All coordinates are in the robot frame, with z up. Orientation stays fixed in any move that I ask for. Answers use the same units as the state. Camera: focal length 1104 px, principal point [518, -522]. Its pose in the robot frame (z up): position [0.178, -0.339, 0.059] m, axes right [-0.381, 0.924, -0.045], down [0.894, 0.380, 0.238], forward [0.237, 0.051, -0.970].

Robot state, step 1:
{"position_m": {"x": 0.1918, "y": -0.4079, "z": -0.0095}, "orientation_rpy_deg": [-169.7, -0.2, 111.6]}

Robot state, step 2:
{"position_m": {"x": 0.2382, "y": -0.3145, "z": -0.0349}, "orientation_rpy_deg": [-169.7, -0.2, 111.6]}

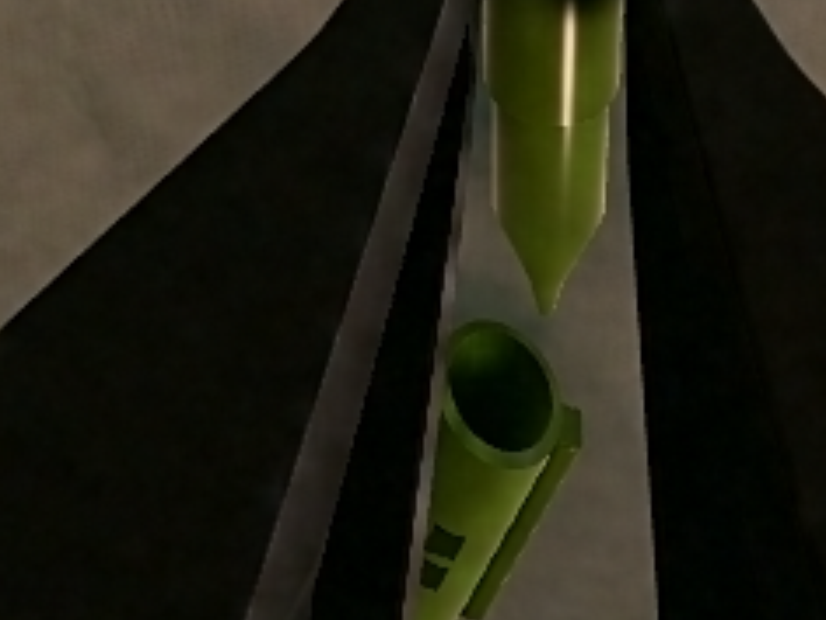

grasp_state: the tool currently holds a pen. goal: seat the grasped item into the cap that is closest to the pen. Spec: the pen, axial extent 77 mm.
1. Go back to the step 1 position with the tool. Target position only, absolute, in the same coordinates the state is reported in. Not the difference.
{"x": 0.1918, "y": -0.4079, "z": -0.0095}

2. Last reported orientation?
[-169.7, -0.2, 111.6]
